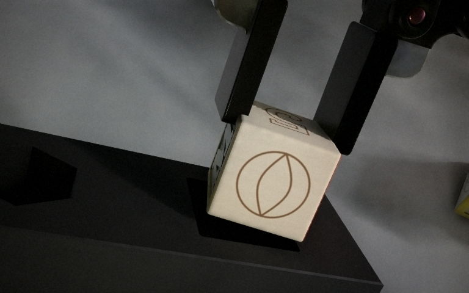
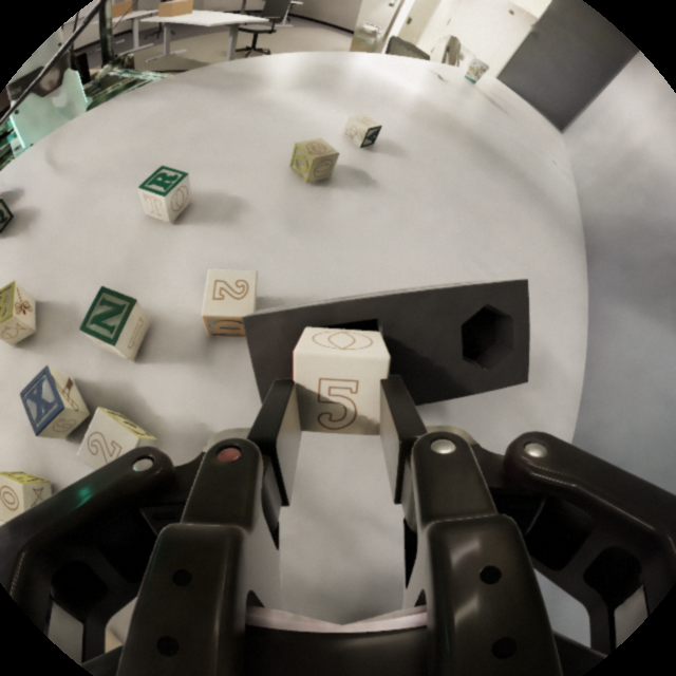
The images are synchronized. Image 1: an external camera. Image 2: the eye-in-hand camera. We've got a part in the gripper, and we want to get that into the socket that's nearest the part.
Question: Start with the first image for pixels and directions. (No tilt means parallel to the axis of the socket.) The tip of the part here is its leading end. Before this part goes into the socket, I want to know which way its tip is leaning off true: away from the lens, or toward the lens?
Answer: Toward the lens
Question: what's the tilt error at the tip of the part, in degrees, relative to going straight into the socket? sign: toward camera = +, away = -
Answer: +4°
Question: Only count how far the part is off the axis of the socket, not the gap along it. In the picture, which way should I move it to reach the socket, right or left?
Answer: left
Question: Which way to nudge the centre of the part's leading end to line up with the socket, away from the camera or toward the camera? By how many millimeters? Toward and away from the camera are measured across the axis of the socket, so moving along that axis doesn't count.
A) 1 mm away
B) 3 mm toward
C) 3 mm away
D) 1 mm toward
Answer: D
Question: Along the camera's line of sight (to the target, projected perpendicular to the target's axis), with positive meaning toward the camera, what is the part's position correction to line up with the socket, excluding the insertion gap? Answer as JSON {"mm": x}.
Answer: {"mm": 1}
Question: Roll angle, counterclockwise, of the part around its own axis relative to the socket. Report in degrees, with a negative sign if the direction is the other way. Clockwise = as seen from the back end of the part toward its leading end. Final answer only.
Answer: -12
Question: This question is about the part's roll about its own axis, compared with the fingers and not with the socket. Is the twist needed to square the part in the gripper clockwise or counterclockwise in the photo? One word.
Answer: counterclockwise
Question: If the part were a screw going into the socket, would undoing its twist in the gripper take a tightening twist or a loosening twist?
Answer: It would take a loosening twist of 6 degrees.
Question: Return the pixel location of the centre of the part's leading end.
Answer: (251, 206)
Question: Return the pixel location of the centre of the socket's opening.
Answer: (240, 212)
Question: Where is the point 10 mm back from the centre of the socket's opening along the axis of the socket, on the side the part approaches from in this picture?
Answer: (251, 187)
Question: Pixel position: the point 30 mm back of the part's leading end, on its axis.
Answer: (286, 122)
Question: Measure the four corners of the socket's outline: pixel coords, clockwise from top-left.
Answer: (185, 177), (273, 194), (300, 252), (199, 235)
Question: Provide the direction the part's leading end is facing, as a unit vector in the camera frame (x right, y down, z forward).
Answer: [-0.34, 0.89, 0.32]
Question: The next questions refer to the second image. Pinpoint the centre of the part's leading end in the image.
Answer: (340, 363)
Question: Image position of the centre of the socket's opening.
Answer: (347, 360)
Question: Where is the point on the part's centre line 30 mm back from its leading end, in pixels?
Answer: (339, 397)
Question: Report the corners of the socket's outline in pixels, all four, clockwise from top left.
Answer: (302, 329), (380, 317), (388, 389), (315, 398)
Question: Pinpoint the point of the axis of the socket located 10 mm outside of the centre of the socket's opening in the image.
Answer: (347, 367)
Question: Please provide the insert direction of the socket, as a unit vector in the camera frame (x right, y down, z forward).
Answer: [0.02, -0.21, 0.98]
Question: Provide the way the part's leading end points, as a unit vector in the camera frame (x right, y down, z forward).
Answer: [0.03, -0.29, 0.96]
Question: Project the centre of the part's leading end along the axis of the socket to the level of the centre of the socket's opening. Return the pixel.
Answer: (340, 360)
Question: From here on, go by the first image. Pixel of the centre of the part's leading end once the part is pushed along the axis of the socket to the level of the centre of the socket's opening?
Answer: (248, 214)
